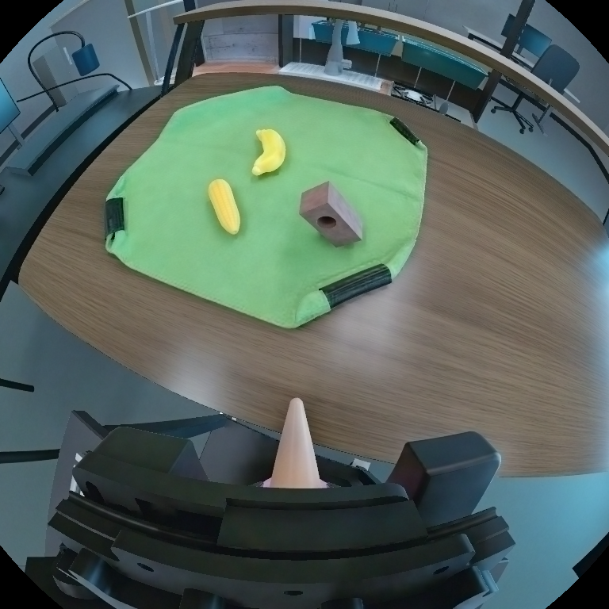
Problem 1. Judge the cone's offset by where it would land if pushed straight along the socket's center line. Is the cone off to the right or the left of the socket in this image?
The left

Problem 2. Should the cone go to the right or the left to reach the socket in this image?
The right

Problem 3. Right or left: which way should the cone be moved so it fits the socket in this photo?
right

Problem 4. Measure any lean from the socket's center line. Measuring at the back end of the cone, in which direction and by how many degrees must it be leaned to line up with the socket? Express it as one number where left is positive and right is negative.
+4°

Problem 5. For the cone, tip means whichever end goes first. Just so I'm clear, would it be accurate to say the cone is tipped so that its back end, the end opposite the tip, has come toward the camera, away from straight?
No

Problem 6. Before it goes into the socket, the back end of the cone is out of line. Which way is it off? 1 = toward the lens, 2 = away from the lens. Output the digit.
2

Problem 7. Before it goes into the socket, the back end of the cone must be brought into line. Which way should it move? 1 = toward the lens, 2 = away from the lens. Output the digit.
1
